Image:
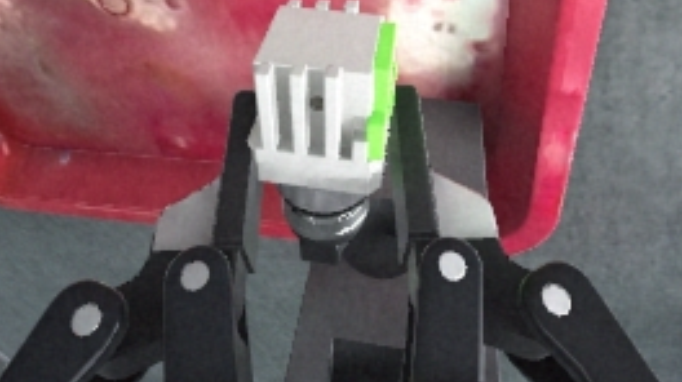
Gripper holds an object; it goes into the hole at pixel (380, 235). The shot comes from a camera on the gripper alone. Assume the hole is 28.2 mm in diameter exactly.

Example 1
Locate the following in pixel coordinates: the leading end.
(326, 230)

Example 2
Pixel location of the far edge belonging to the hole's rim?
(381, 197)

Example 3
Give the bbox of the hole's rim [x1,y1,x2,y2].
[337, 197, 424, 279]

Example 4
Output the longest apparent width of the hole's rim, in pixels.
87 px

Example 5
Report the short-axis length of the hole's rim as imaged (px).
80 px

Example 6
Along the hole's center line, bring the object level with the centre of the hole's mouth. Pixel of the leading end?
(326, 259)

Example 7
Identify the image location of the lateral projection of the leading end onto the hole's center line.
(383, 206)

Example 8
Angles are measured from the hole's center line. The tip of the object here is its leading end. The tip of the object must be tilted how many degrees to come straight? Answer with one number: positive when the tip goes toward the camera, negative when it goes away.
-2°

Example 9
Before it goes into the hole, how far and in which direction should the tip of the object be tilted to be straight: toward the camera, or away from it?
2° away from the camera

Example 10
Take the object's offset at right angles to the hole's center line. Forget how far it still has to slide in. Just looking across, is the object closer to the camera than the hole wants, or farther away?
closer

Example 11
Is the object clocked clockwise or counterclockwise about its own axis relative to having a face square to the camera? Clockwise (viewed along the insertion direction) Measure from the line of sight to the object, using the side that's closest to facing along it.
clockwise

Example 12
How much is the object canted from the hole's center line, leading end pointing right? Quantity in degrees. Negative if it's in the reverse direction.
0

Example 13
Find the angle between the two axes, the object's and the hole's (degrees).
2°
